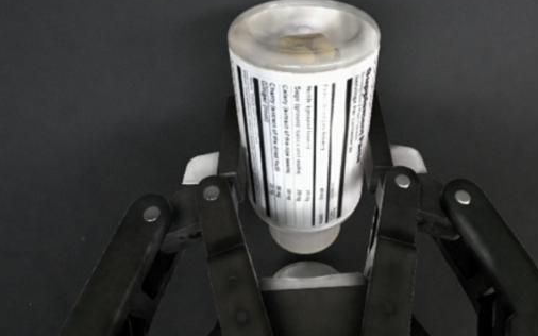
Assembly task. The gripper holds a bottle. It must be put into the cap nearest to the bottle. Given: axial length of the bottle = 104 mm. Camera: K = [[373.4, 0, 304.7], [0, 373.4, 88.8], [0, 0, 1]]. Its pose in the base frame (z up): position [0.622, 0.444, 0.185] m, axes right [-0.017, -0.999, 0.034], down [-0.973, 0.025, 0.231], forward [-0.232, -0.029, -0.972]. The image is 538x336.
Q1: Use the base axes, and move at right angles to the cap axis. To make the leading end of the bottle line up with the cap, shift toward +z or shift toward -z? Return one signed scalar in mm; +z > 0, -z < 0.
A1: 3.2
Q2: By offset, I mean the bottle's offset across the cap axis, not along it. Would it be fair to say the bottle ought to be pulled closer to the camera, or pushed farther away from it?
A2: pulled
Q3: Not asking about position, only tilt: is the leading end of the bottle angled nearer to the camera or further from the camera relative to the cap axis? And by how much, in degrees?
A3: 21.2° further
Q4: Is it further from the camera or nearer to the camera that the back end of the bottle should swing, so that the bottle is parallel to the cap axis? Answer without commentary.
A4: further
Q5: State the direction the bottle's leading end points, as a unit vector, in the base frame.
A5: [-0.93, 0.00, -0.36]
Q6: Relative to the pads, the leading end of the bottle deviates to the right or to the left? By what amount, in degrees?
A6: 0.9° left
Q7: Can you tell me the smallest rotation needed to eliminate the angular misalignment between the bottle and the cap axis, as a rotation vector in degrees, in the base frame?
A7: [0, 21, -1]
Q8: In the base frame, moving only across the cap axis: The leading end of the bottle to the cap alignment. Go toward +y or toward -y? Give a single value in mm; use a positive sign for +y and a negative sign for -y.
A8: -1.5
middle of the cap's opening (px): [308, 288]
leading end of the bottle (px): [304, 220]
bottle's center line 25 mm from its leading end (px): [304, 186]
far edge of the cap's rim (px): [307, 263]
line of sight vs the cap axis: 48.5°
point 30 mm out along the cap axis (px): [308, 235]
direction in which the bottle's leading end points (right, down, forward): [0.00, 0.82, 0.57]
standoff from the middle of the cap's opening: 35.9 mm
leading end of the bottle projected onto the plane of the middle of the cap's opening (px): [304, 283]
